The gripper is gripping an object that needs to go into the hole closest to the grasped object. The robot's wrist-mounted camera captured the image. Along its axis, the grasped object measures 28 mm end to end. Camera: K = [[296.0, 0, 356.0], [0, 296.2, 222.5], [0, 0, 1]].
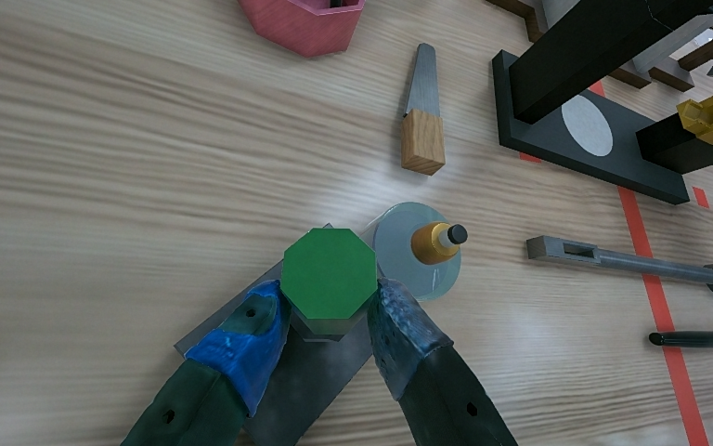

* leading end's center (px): (331, 296)
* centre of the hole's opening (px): (324, 299)
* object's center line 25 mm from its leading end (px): (330, 273)
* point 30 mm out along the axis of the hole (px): (352, 293)
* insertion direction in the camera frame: [-0.35, 0.28, 0.89]
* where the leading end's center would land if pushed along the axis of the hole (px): (324, 298)
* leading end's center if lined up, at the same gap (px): (331, 297)
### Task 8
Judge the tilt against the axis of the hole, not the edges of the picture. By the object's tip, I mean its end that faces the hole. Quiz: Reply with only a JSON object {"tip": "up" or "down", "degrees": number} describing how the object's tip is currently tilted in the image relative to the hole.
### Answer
{"tip": "down", "degrees": 10}
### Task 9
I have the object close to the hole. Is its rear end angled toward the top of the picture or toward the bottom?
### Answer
Top
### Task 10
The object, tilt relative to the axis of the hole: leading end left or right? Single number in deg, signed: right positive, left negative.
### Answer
17
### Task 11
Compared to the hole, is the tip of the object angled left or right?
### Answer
Right.
